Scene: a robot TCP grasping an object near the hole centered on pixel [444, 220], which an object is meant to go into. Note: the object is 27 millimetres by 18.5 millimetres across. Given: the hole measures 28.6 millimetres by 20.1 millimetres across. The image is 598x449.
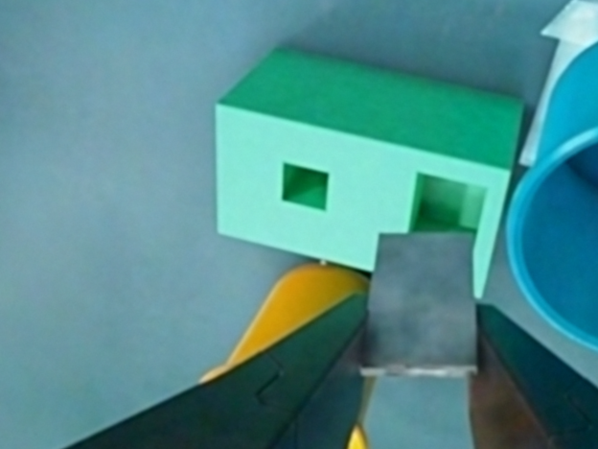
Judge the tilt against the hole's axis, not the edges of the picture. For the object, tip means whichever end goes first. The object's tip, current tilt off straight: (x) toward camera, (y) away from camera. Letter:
x
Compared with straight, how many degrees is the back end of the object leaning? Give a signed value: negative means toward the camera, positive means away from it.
+4°
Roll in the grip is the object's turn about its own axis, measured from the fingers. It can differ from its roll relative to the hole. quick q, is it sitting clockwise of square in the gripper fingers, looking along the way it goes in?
no
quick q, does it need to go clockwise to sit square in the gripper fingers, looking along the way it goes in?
yes
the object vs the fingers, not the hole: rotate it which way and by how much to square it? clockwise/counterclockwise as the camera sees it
clockwise, 5°
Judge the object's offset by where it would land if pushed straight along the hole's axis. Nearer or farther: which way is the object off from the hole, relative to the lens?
Nearer
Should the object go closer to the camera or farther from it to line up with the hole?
Farther
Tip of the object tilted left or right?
Left
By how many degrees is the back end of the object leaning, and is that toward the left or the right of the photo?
11°, toward the right.
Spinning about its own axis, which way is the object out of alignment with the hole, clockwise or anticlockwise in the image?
It's out anticlockwise.
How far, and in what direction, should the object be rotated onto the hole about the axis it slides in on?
8 degrees clockwise
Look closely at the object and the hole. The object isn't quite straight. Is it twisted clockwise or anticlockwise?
anticlockwise
